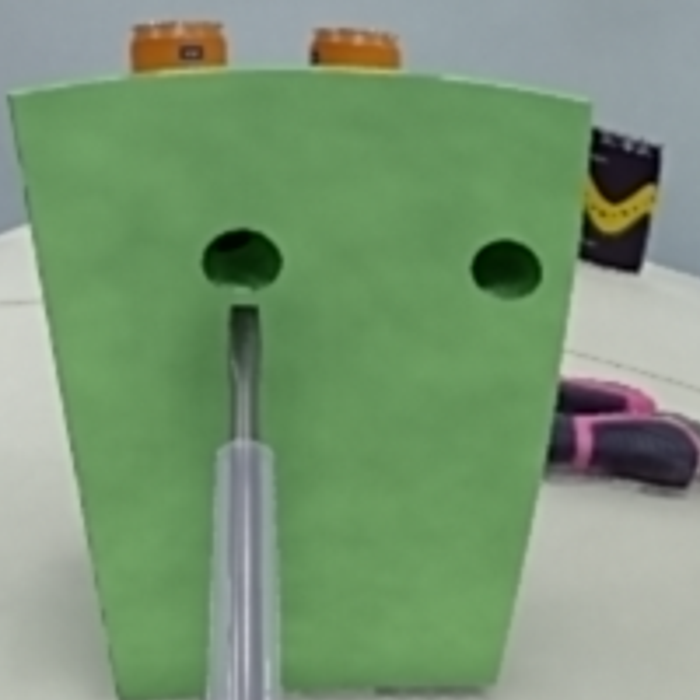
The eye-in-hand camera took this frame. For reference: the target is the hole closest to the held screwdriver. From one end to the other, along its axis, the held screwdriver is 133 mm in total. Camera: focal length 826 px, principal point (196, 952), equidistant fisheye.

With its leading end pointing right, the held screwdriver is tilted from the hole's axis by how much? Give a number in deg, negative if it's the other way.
3.5

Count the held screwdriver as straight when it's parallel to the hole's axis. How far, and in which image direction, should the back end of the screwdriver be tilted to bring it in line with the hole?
3.5° to the right

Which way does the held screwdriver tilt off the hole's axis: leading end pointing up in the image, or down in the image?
up

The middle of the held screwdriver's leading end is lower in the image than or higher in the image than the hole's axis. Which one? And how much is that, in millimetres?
lower, 5.0 mm

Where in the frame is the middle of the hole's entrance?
(242, 262)

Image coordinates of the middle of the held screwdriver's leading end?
(244, 305)

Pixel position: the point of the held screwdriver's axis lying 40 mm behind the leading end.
(244, 602)

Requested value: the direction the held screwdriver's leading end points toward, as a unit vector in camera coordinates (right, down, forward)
[0.02, -1.00, 0.07]

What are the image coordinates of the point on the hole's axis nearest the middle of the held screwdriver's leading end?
(243, 265)

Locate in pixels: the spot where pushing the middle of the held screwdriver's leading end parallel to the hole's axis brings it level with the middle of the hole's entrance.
(242, 302)
